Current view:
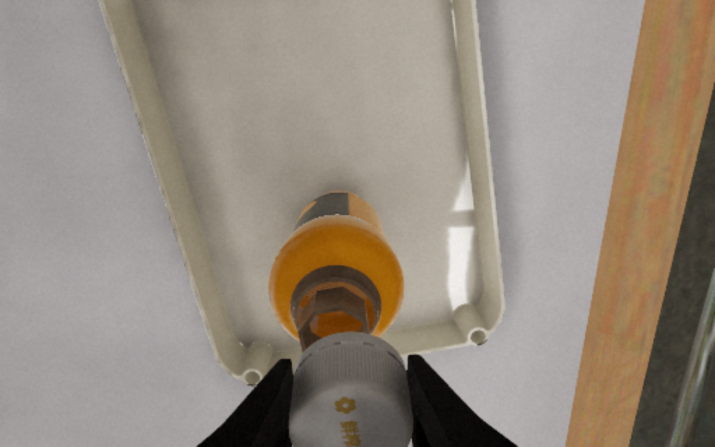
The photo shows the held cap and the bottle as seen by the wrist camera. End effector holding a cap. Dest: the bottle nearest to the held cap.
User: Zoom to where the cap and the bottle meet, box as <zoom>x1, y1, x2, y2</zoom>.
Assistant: <zoom>140, 167, 420, 447</zoom>
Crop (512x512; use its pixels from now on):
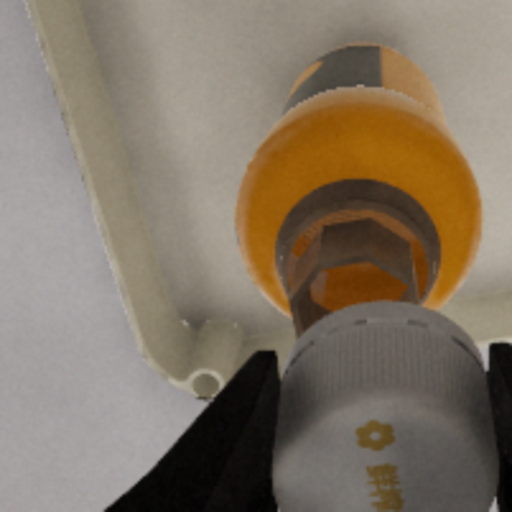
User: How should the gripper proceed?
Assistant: Tilt the cap's back end 7.0° towards the camera, pivoting on its leading end. Shift the cap 4.9 mm left and 5.6 mm away from the camera. Then push it straight on.
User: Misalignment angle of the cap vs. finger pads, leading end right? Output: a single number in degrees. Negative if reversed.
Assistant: 0.1
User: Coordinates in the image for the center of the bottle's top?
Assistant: x=356, y=315
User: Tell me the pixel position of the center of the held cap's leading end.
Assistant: x=384, y=383
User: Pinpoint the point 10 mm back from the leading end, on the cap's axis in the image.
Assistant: x=385, y=435
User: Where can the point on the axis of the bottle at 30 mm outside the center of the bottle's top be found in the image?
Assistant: x=351, y=422
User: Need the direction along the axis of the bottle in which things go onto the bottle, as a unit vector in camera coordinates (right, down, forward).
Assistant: [-0.03, -0.28, 0.96]
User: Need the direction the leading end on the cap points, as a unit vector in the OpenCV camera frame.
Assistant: [-0.03, -0.39, 0.92]
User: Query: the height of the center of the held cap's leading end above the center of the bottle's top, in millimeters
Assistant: 28.1
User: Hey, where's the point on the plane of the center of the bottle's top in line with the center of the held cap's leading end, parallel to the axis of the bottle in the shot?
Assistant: x=382, y=288
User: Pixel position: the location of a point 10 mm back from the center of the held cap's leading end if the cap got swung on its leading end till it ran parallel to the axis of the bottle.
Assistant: x=385, y=428
